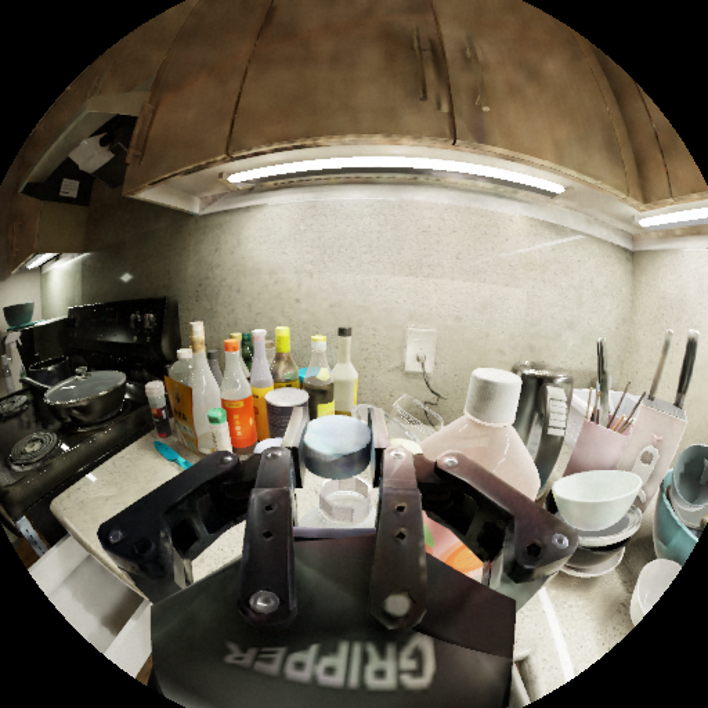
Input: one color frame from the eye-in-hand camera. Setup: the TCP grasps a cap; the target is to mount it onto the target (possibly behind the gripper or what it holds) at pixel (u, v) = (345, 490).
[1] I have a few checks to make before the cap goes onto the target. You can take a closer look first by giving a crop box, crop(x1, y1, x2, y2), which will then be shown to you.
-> crop(260, 400, 400, 540)
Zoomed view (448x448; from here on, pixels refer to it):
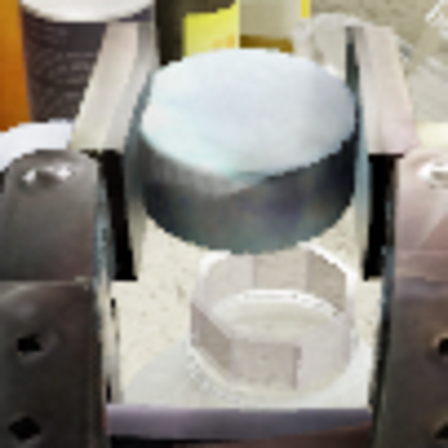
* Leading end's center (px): x=245, y=181
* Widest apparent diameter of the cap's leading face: 220 px
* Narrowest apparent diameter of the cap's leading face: 138 px
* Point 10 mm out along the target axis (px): x=276, y=240
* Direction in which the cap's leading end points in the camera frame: [-0.03, 0.95, 0.31]
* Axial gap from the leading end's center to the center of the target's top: 0.020 m
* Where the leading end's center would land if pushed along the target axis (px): x=244, y=278
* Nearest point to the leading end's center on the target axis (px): x=278, y=190
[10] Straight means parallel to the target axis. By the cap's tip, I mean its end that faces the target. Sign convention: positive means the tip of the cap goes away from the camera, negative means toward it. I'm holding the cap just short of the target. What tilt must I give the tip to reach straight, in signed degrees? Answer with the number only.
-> -4.8
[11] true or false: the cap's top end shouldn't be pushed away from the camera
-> false
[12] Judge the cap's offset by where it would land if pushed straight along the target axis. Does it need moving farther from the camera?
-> No.
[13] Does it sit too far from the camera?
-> Yes.
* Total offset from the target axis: 0.005 m
